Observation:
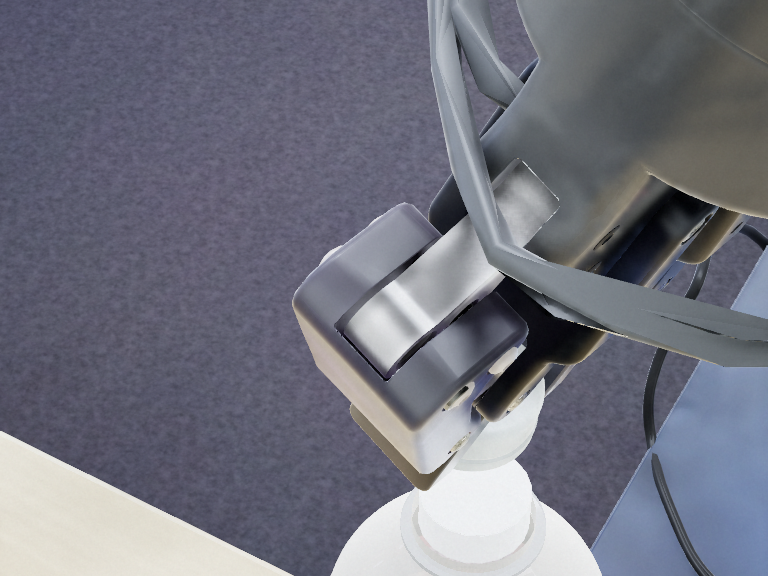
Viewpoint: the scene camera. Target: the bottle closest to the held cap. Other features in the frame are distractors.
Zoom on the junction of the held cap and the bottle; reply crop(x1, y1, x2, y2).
crop(290, 236, 630, 576)
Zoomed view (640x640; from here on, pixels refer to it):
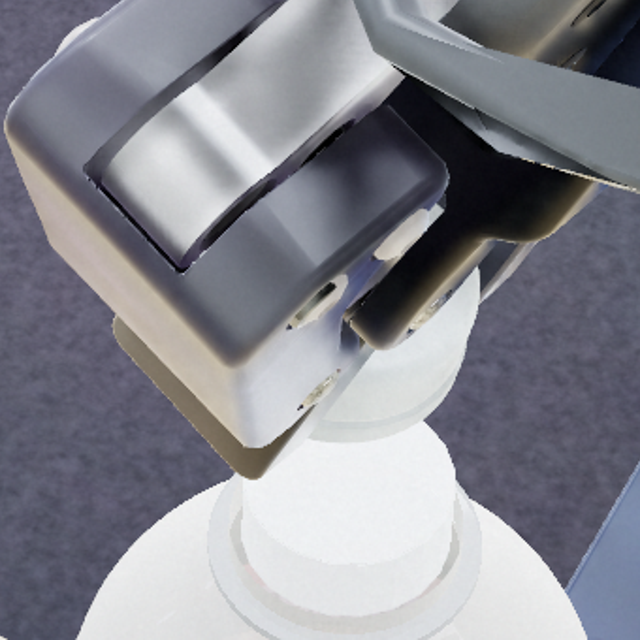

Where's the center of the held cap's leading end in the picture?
(325, 325)

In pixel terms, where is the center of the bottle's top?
(349, 478)

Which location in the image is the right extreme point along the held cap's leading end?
(460, 349)

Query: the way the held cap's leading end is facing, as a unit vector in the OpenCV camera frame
[-0.19, 0.59, 0.79]

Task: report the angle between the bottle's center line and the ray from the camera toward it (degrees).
37 degrees

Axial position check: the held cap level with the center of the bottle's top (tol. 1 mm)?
no

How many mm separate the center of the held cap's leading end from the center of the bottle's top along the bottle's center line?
23 mm

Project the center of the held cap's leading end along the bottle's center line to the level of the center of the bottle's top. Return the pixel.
(316, 463)

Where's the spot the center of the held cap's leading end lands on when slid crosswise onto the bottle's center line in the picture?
(358, 340)

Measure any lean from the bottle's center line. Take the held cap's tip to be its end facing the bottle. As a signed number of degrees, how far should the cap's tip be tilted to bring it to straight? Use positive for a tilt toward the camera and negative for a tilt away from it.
+5°

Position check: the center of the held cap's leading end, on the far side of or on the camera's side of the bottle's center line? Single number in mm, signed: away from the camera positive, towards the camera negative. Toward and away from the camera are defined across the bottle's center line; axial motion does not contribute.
2

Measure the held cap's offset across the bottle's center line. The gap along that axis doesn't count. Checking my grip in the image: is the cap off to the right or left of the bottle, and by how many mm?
Left, 3 mm

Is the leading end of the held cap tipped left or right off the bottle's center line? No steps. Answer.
left

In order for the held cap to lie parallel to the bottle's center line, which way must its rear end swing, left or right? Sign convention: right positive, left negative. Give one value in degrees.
-11

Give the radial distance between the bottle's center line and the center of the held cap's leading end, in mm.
4 mm
